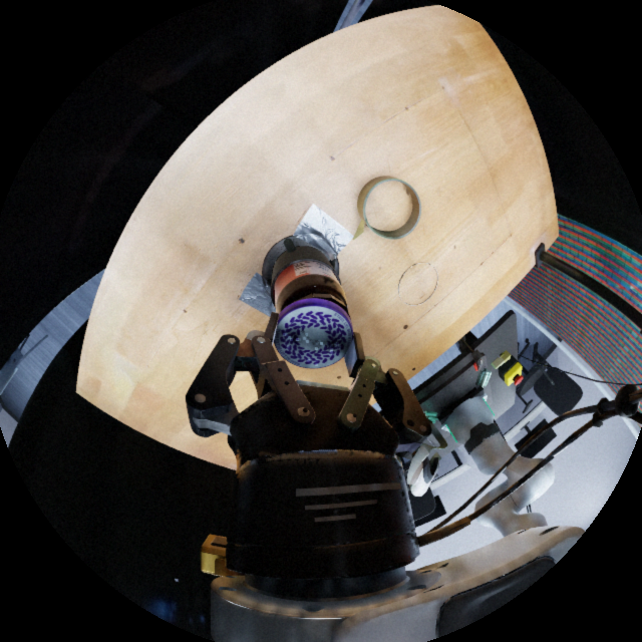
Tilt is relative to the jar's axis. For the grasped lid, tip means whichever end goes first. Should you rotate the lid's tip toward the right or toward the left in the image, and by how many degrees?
Toward the left, 8°

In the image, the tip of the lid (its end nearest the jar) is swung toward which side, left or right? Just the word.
right

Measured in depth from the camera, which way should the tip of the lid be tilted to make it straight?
Toward the camera

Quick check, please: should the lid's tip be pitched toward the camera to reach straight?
Yes

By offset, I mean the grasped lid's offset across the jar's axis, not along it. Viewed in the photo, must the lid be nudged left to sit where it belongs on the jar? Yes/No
No

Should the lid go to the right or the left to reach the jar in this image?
The right

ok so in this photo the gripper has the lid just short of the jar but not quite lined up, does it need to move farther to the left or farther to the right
farther to the right
